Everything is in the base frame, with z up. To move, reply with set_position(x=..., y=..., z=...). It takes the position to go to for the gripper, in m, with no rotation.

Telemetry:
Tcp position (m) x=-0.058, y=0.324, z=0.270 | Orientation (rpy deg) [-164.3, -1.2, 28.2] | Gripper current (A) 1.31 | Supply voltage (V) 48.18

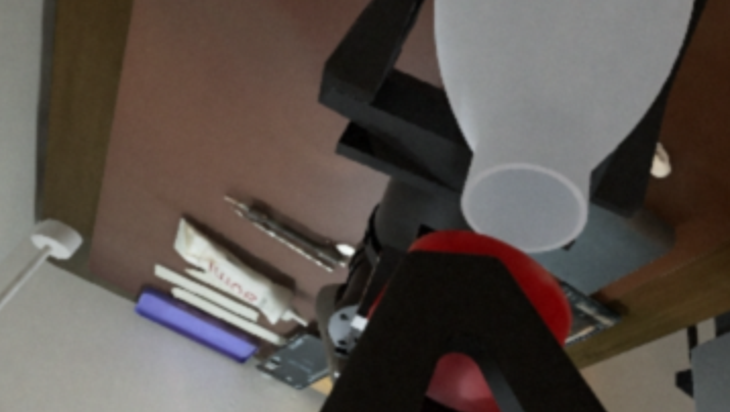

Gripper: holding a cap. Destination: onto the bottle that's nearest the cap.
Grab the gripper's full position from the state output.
x=-0.058, y=0.324, z=0.270

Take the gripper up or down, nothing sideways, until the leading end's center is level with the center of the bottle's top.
set_position(x=-0.058, y=0.324, z=0.250)

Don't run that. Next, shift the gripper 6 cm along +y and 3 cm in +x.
set_position(x=-0.028, y=0.384, z=0.270)
